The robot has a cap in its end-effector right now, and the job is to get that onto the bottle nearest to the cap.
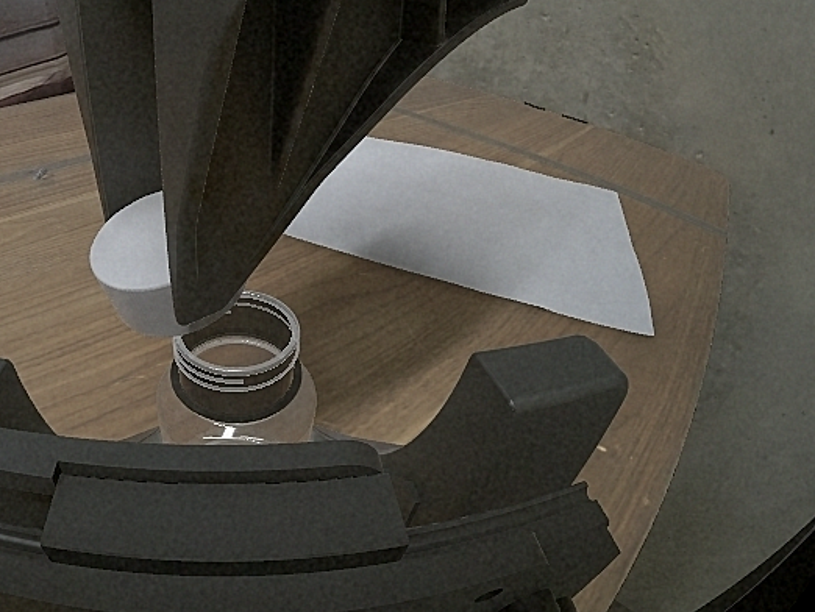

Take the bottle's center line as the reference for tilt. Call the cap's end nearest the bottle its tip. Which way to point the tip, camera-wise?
Toward the camera.

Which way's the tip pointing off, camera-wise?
Away from the camera.

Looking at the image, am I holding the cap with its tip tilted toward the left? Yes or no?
No

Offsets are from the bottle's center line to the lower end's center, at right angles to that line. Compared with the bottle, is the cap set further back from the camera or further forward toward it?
Further back

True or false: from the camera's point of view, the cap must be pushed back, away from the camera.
False

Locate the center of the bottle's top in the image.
(236, 326)

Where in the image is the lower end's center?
(180, 285)

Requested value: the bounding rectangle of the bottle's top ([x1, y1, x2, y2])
[172, 288, 300, 372]

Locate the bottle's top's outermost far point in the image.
(231, 287)

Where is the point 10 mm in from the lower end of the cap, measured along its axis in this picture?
(168, 259)

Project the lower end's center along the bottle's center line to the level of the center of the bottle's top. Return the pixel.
(182, 306)
